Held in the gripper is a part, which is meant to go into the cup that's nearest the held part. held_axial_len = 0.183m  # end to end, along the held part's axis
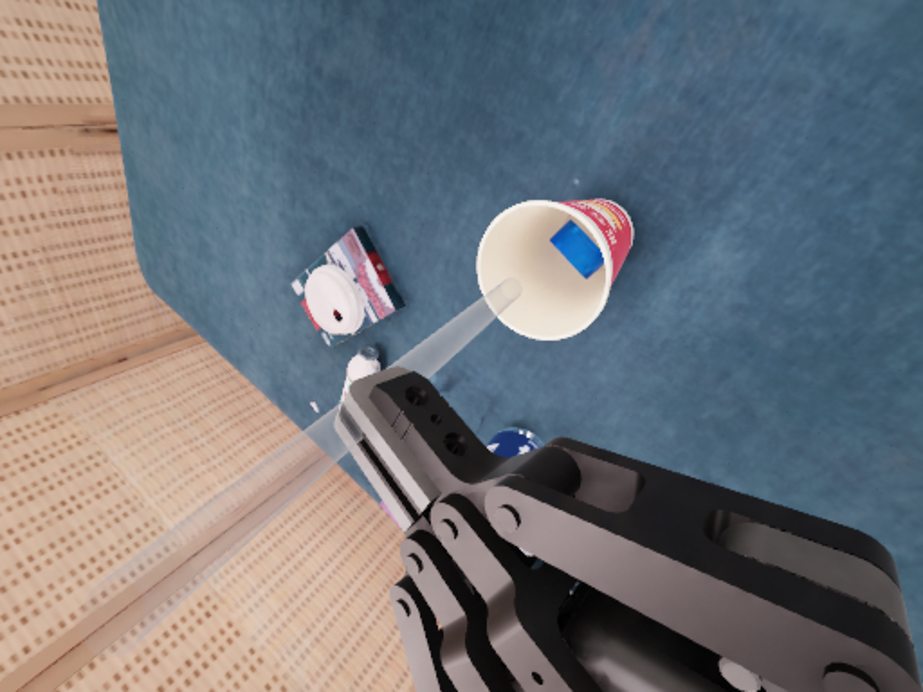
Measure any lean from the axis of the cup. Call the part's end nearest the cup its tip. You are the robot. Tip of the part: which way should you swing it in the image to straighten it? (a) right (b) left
a
